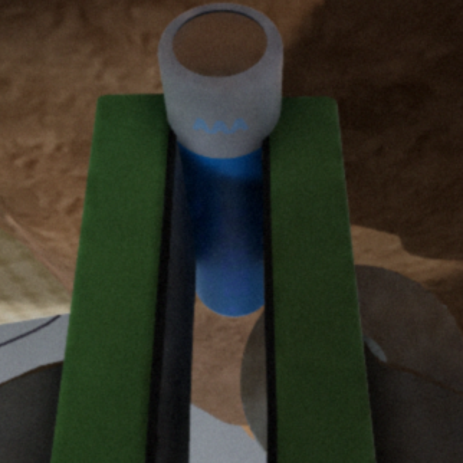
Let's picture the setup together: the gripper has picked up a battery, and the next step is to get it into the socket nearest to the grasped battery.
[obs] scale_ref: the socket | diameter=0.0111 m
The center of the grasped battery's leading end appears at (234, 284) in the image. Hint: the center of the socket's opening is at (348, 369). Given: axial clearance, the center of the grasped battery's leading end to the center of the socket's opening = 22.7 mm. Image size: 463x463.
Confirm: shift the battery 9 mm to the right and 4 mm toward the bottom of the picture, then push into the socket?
Not yet. Swing the battery's tail end 17.9° to the left, pivoting on its leading end. Then make that move, and push it straight in.
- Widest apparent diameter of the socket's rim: 77 px
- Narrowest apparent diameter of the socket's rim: 76 px
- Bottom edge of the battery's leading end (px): (236, 321)
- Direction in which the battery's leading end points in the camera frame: [0.07, 0.63, 0.77]
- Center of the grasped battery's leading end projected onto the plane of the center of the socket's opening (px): (284, 348)
